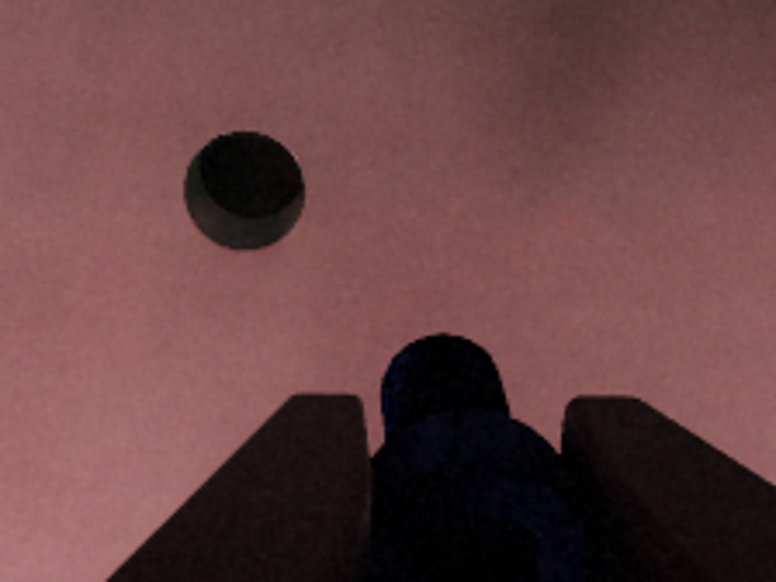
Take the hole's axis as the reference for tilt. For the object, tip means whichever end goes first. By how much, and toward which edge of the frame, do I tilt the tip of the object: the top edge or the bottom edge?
5° toward the bottom edge

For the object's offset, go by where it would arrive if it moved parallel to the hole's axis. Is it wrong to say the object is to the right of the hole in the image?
No

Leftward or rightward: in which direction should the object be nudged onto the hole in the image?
Leftward

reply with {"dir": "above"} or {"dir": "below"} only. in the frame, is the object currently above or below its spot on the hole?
{"dir": "below"}
